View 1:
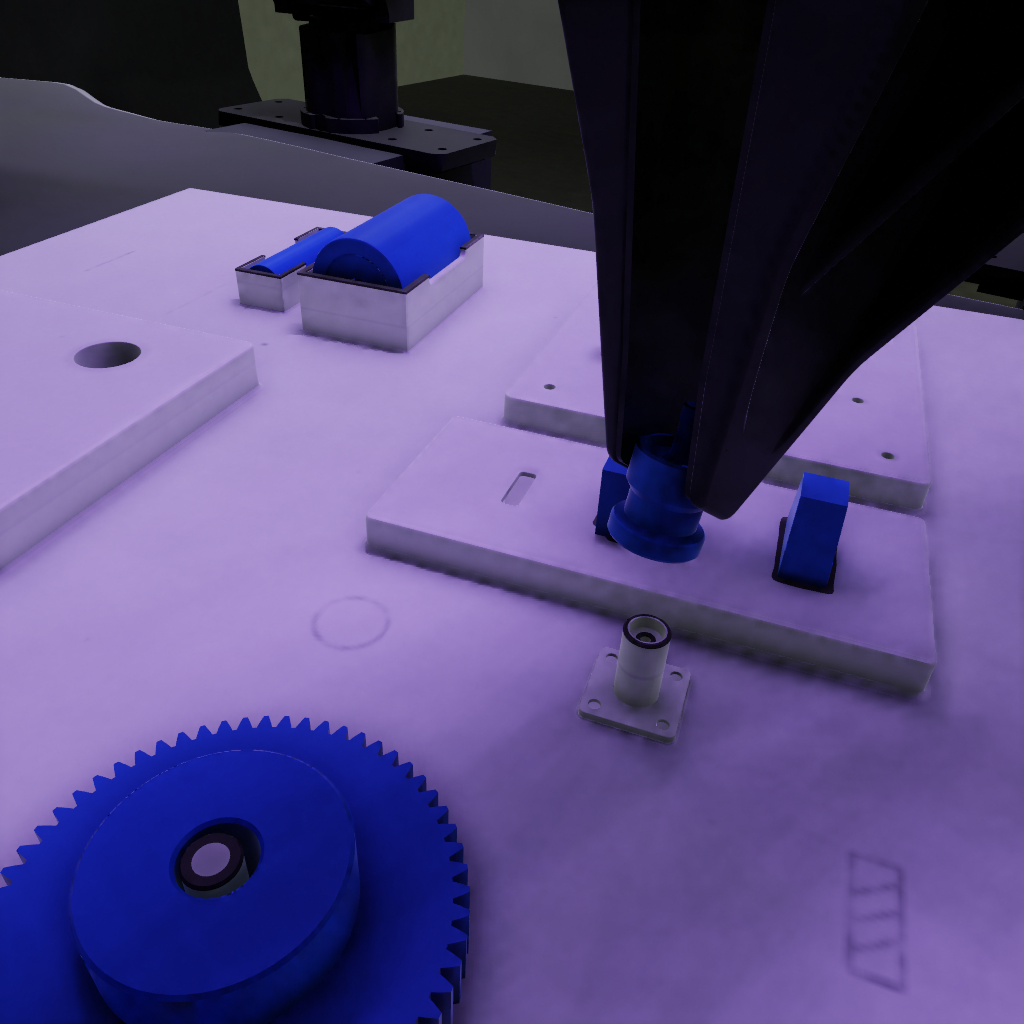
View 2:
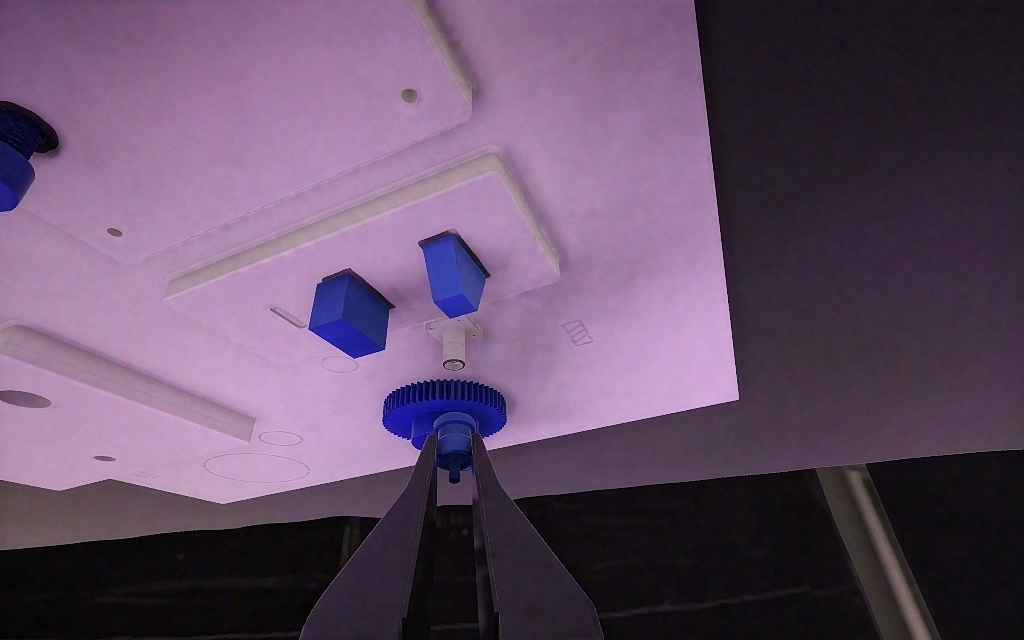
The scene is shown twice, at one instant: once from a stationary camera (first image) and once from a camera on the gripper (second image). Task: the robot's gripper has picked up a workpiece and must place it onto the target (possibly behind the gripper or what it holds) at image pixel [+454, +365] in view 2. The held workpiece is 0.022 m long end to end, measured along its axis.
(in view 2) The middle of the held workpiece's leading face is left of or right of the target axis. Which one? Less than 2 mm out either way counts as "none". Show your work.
Leading end at [454, 423], target at [454, 365]
Gap along the axis ≈ 21.3 mm
Pushed straight on, it lands at [454, 370]
Its miss has a component of 0.8 px right
Scale that way ≈ 2.67 px/mm
Offset = 0.8 / 2.67 = 0.3 mm
=> none
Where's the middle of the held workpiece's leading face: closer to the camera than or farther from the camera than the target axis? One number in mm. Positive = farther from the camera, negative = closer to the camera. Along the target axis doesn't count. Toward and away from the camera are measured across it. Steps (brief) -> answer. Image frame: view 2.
View 2: leading end at [454, 423], target at [454, 365]
View 1: leading end at [652, 539], target at [647, 629]
Let g be the gap along the axis, d the offset away from view 2's camera, and s the offset to the right in view 2
s ≈ 0.3 mm
In view 2 it looks 20.5 mm out along the axis: 0.88 g + 0.47 d = 20.5
In view 1 it looks 13.7 mm out along the axis: 0.74 g - 0.55 d - 0.38 s = 13.7
Solving: g = 21.4 mm, d = 3.6 mm
=> 3.6
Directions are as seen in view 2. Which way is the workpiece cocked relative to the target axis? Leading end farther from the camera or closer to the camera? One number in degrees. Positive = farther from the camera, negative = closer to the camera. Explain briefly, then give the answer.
Leading end at [454, 423]
20 mm back along its center line: [454, 474]
If it were straight, that would be at [454, 479]
The difference has a component of 3.8 px closer to the camera
At about 0.85 px/mm, that's 3.8 / 0.85 = 4.5 mm
Its tail end leans asin(4.5 / 20) = 13° that way, so its leading end points farther from the camera
=> 13
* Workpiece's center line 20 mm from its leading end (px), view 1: [692, 420]
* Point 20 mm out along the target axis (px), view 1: [665, 536]
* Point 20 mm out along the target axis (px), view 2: [453, 416]
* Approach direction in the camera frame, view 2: [-0.06, -0.84, 0.54]
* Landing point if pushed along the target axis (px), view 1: [635, 639]
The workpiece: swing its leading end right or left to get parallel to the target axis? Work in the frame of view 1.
Right
